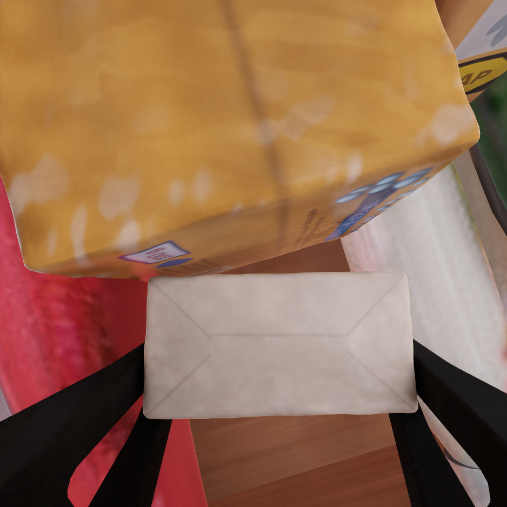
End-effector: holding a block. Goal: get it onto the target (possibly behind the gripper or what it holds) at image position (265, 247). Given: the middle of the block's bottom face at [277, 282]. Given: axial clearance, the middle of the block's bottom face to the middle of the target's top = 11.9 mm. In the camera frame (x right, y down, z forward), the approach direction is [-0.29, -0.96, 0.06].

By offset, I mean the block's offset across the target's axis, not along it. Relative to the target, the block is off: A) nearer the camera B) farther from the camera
B

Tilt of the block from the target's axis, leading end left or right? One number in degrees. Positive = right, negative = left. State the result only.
15

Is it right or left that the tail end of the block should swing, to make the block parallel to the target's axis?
Right

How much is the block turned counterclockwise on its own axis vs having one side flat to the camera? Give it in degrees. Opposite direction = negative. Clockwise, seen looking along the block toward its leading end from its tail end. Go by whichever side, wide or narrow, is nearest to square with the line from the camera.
0

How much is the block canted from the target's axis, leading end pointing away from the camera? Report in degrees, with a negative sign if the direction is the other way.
5

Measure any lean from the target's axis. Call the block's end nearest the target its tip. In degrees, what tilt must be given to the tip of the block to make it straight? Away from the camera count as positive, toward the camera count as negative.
-5°

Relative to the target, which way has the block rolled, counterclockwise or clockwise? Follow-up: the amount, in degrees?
Counterclockwise, 1°
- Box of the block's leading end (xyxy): [146, 266, 407, 291]
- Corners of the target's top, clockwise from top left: [36, 279], [476, 152], [352, 235], [179, 286]
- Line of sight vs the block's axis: 84°
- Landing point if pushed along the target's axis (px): [268, 252]
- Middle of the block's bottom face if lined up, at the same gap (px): [275, 282]
